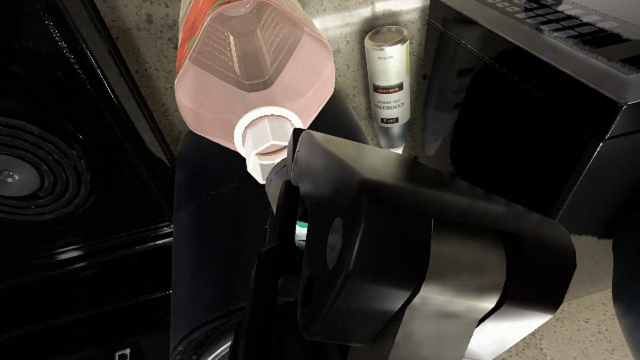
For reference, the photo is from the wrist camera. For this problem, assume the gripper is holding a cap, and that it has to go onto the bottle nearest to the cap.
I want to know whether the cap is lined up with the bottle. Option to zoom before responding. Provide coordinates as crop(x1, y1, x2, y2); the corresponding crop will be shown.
crop(200, 90, 370, 260)
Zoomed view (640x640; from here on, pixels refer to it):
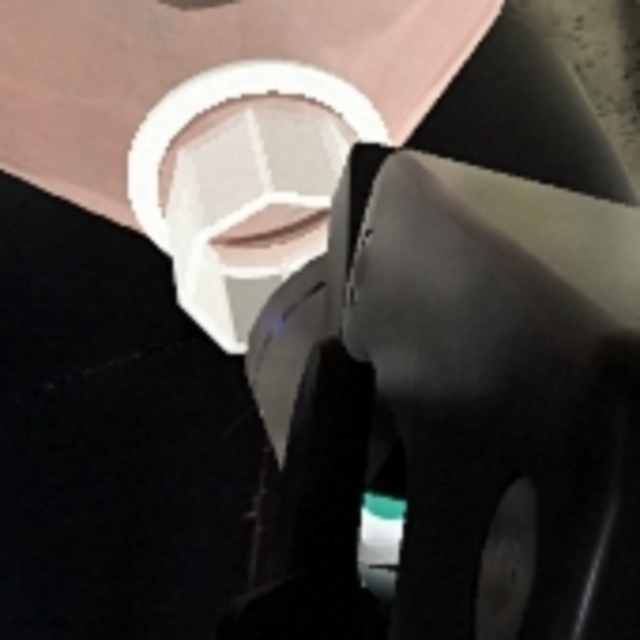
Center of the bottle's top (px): (290, 279)
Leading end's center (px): (383, 336)
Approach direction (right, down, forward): [-0.25, -0.66, 0.71]
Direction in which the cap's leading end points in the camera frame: [-0.34, -0.66, 0.67]
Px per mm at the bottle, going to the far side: 6.7
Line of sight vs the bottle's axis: 40°
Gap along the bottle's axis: 9 mm
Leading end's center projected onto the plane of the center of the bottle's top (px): (367, 287)

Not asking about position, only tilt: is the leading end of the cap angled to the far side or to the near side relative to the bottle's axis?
Near side

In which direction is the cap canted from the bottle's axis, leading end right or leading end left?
Left

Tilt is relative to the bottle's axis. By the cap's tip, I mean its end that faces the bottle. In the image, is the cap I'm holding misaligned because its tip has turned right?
No

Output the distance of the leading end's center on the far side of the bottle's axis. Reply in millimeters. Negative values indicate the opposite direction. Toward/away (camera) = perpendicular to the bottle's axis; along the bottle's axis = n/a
4

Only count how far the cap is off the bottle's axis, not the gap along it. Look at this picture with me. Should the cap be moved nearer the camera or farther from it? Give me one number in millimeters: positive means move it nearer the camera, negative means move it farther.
+4 mm

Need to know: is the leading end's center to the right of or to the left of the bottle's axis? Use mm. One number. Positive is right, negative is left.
8
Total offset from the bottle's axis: 9 mm
